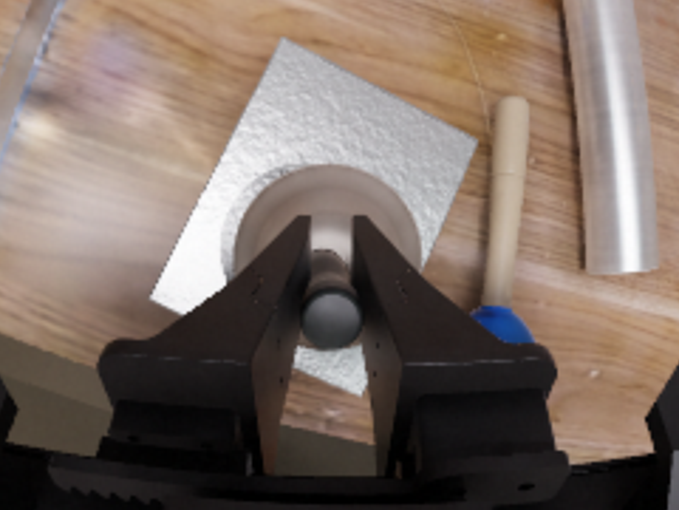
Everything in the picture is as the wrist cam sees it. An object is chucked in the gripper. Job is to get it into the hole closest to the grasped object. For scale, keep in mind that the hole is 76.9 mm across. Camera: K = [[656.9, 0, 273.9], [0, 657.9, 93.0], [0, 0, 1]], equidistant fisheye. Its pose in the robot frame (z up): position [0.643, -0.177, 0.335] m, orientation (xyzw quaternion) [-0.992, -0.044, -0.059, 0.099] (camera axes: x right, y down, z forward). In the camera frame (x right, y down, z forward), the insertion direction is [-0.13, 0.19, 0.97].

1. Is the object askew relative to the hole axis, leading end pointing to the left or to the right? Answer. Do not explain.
Right
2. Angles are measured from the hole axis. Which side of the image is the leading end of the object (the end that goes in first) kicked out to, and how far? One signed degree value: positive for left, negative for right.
-12°
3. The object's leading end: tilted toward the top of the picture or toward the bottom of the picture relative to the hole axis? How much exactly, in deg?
Up, 3°
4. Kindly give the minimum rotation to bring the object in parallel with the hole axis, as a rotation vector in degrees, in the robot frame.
[-3, 11, 0]
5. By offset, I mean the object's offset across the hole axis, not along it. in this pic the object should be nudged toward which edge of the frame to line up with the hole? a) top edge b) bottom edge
a
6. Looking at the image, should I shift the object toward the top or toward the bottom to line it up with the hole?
Shift it toward the top of the image.
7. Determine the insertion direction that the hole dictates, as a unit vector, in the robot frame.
[0.00, 0.00, -1.00]
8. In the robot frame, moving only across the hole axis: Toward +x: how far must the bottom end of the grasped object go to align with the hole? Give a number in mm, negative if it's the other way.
-4
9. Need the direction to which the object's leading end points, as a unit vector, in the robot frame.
[0.20, 0.06, -0.98]
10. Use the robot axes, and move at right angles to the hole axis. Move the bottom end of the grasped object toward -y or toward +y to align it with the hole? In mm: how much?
+y, 3 mm
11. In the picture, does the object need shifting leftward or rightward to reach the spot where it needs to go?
It needs shifting leftward.
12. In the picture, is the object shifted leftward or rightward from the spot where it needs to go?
It's shifted rightward.
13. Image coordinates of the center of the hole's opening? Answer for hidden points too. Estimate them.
(305,247)
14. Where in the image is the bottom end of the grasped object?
(327,257)
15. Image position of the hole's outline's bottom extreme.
(305,332)
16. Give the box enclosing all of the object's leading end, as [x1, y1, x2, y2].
[233, 163, 421, 349]
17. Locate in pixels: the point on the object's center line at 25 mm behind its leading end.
(328,264)
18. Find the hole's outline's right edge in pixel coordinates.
(387,245)
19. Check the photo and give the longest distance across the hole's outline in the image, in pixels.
170 px
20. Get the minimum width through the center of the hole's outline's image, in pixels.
167 px
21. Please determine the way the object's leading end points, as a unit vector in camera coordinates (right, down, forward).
[0.08, 0.15, 0.99]
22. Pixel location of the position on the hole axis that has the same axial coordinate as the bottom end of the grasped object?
(319,250)
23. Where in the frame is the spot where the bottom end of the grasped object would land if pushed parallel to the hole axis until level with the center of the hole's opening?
(312,254)
